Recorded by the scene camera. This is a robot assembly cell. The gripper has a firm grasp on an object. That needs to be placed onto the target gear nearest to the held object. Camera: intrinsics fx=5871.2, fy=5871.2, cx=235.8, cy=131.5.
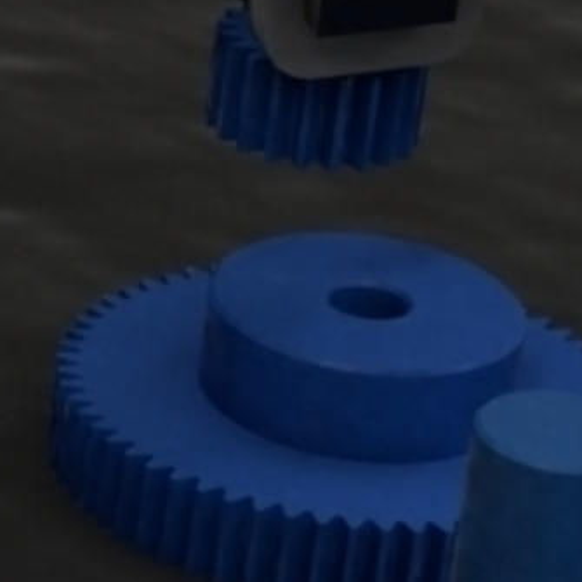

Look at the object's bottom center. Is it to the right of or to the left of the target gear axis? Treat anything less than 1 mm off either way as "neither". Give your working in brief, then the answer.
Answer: Bottom at x=311, y=129, target gear at x=368, y=299
Gap along the axis ≈ 16.9 mm
Pushed straight on, it lands at x=290, y=279
Its miss has a component of 79.8 px to the left
Scale that way ≈ 9.78 px/mm
Offset = 79.8 / 9.78 = 8.2 mm
Answer: Left

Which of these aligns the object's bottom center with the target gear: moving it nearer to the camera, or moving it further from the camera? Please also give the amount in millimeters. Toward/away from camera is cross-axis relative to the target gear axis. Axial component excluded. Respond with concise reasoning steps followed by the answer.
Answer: Bottom at x=311, y=129, target gear at x=368, y=299
Gap along the axis ≈ 16.9 mm
Pushed straight on, it lands at x=290, y=279
Its miss has a component of 8.7 px further from the camera
Scale that way ≈ 4.11 px/mm
Offset = 8.7 / 4.11 = 2.1 mm
Answer: Nearer, 2.1 mm

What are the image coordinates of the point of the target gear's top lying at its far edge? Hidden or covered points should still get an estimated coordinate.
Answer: x=376, y=233

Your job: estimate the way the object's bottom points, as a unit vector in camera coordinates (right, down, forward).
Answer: [-0.12, 0.92, 0.38]

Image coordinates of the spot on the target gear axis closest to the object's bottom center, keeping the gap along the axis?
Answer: x=390, y=148
